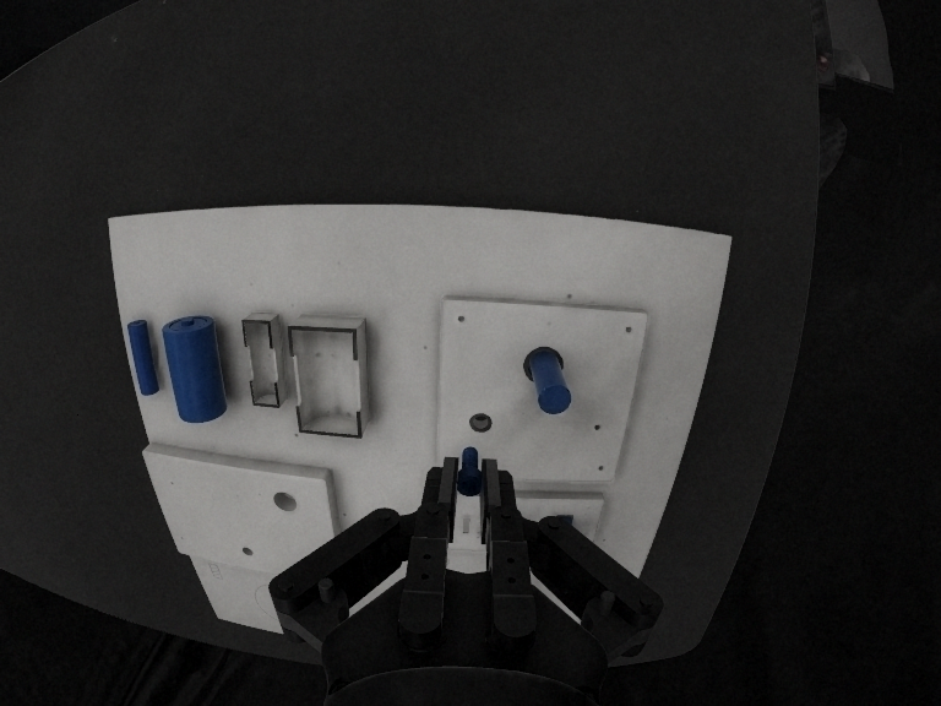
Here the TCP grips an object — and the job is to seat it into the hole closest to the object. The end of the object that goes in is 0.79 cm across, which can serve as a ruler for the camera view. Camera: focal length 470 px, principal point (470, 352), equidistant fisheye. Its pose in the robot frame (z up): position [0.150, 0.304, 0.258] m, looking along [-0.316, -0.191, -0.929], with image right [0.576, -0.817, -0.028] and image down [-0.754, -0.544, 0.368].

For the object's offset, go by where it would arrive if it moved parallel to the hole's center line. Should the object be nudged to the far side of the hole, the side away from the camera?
Yes
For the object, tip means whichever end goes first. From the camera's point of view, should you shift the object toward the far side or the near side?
The far side
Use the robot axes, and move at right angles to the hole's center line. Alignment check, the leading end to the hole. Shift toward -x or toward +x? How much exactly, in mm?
+x, 1.5 mm
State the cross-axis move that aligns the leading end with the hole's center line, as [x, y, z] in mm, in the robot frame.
[1.5, -5.1, 0.0]
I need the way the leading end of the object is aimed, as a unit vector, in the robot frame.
[-0.01, 0.01, -1.00]
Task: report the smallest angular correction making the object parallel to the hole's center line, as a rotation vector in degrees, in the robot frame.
[-1, -1, 0]
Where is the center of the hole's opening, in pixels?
(480, 422)
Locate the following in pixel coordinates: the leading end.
(470, 453)
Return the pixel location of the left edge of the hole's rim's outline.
(473, 422)
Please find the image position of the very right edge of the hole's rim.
(488, 423)
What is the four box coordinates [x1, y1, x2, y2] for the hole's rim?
[473, 416, 488, 429]
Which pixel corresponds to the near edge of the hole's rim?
(481, 416)
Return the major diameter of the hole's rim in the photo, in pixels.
15 px
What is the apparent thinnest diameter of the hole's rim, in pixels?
13 px
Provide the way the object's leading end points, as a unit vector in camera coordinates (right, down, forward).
[0.01, -0.37, 0.93]
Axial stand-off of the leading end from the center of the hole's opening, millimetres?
33.9 mm
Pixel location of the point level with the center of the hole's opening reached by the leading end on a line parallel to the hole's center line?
(471, 420)
